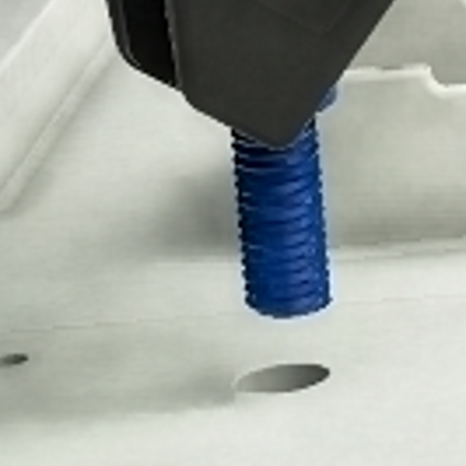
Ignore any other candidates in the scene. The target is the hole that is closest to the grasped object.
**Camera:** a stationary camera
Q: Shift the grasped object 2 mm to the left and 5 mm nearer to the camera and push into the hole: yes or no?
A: No. That move goes the wrong way. Swing the grasped object's rear end 2° to the left and 7° further from the camera, pivoting on its bottom. Move the grasped object 2 mm to the left and 5 mm further from the camera. Then guide it straight in.
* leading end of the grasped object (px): [288, 302]
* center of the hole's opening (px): [281, 377]
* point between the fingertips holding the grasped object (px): [199, 103]
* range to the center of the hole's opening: 48.9 cm
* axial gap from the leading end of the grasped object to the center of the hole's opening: 9 mm
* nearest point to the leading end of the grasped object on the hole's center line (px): [270, 289]
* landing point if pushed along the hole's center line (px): [300, 391]
